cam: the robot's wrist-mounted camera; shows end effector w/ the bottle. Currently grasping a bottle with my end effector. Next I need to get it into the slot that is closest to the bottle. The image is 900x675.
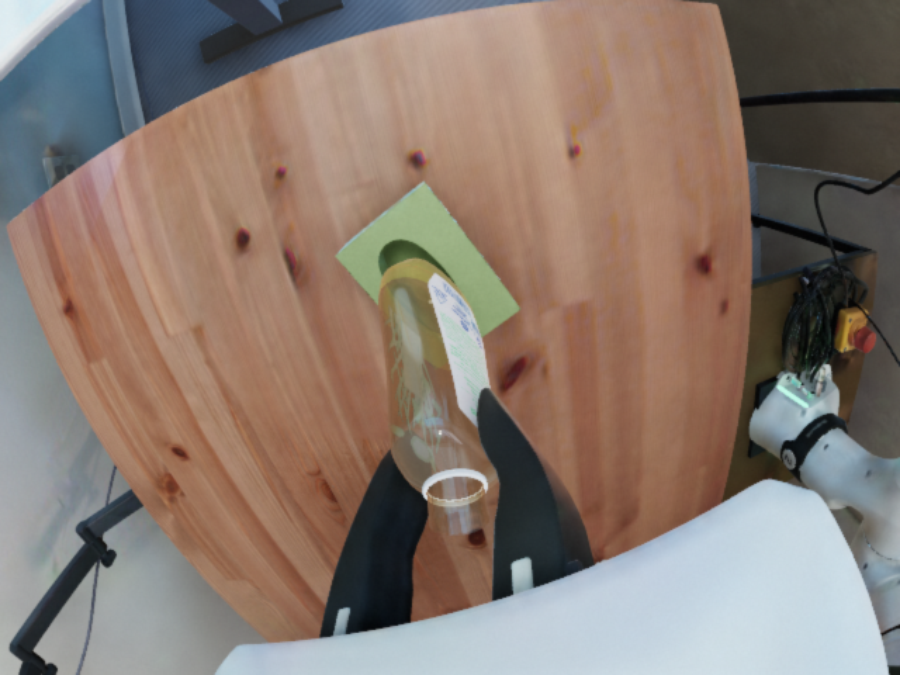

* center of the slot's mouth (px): [423, 288]
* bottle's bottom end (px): [430, 299]
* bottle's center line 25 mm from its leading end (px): [433, 324]
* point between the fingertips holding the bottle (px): [450, 421]
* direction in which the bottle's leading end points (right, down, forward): [-0.10, -0.62, 0.77]
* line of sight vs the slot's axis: 16°
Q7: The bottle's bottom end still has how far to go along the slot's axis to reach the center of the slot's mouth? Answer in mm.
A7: Hard to tell at this size: roughly 10 to 39 mm. A closer look would settle it.
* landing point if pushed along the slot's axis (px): [429, 285]
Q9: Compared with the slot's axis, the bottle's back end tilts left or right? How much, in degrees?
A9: 1° right
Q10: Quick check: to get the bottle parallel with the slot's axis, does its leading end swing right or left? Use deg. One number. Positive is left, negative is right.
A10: -1
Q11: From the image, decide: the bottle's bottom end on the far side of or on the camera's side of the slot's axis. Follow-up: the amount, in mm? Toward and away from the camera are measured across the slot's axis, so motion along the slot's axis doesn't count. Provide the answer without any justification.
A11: 1.9 mm to the camera's side
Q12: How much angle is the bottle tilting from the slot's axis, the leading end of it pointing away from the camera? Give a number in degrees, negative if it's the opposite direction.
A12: -16
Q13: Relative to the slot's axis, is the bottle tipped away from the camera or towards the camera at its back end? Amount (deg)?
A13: 16° away
